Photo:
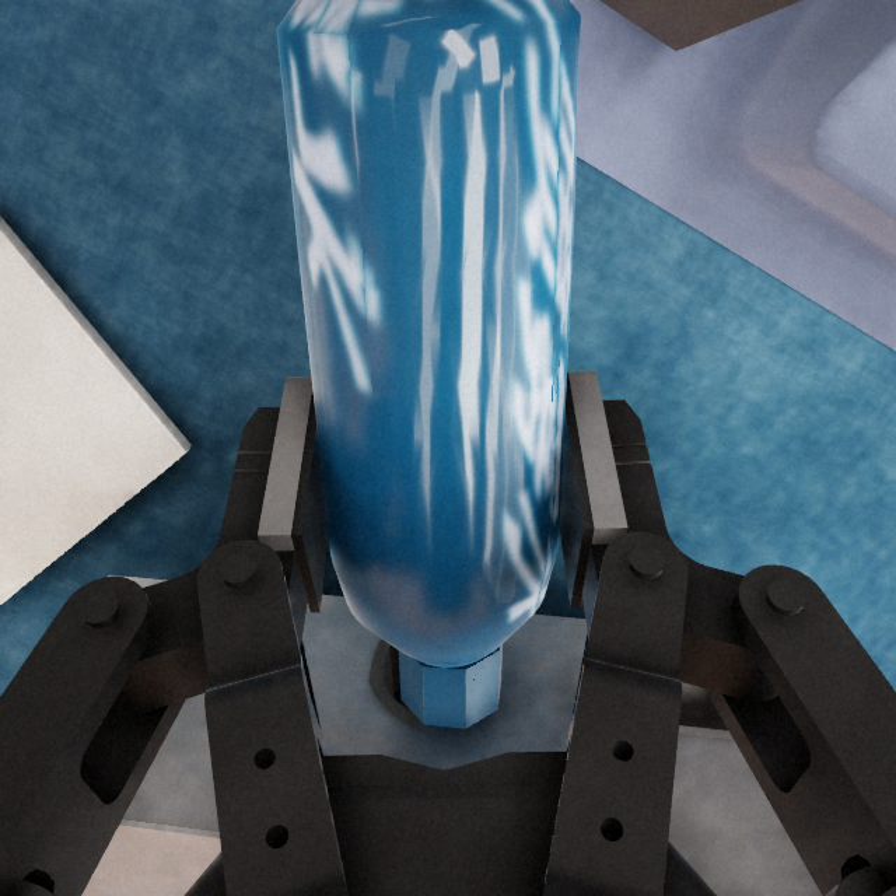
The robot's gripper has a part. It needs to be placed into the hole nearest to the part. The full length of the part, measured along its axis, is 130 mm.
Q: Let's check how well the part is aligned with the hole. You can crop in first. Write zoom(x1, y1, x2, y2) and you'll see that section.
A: zoom(140, 330, 690, 880)
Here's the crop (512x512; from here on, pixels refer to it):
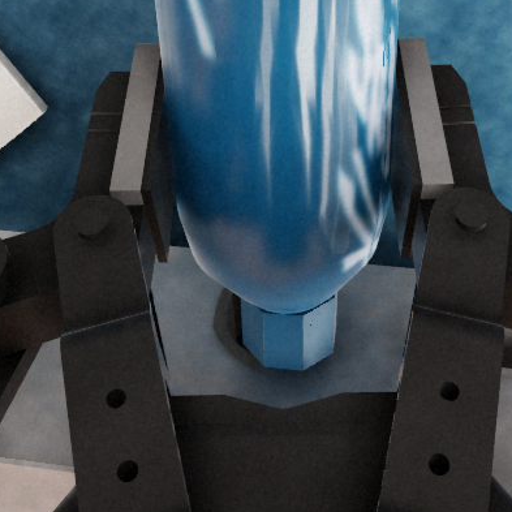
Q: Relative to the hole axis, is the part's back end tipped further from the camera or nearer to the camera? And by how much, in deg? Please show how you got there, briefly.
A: If it were straight, the part would be seen about 36° from end-on
It's seen about 45° from end-on
Its back end leans 45 - 36 = 9° further from the camera, so its leading end points nearer to the camera
Answer: further, 9°
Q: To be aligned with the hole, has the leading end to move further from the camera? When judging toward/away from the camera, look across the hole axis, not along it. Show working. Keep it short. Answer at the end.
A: Leading end at (290, 334), hole at (274, 314)
Gap along the axis ≈ 1.8 mm
Pushed straight in, it lands at (290, 339)
Its miss has a component of 26.4 px nearer to the camera
Scale that way ≈ 3.63 px/mm
Offset = 26.4 / 3.63 = 7.3 mm
Answer: yes
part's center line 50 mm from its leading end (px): (284, 147)
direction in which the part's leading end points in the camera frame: [0.02, 0.87, 0.49]
